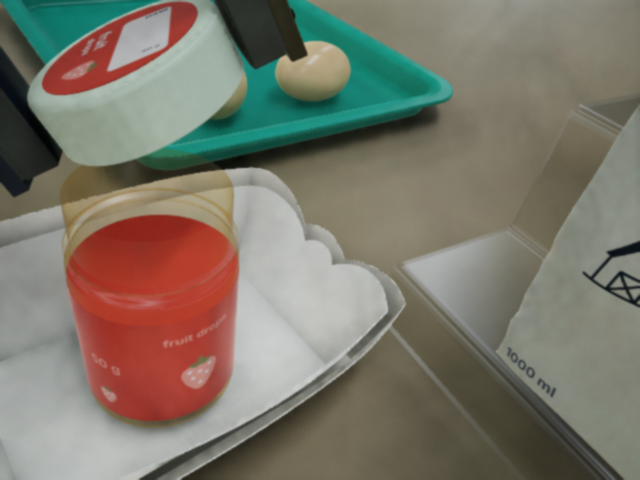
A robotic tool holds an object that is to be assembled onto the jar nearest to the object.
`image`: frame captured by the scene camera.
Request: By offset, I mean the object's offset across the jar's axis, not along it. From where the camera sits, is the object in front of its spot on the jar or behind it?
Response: behind

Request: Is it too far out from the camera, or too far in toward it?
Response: Too far out from the camera, 13.4 mm.

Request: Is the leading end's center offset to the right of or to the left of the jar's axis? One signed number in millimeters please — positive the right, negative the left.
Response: 3.0

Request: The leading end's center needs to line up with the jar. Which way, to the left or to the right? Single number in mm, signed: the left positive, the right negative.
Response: 3.0

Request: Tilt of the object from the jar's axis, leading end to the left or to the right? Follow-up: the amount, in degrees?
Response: Right, 26°

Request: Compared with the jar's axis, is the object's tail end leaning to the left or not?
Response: Yes
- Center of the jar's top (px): [150, 189]
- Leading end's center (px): [154, 103]
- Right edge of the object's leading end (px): [243, 62]
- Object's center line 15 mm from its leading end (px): [125, 55]
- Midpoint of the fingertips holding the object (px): [173, 133]
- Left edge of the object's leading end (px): [65, 143]
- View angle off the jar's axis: 56°
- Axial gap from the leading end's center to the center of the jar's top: 20.0 mm
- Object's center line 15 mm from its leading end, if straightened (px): [150, 50]
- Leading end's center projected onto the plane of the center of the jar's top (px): [158, 163]
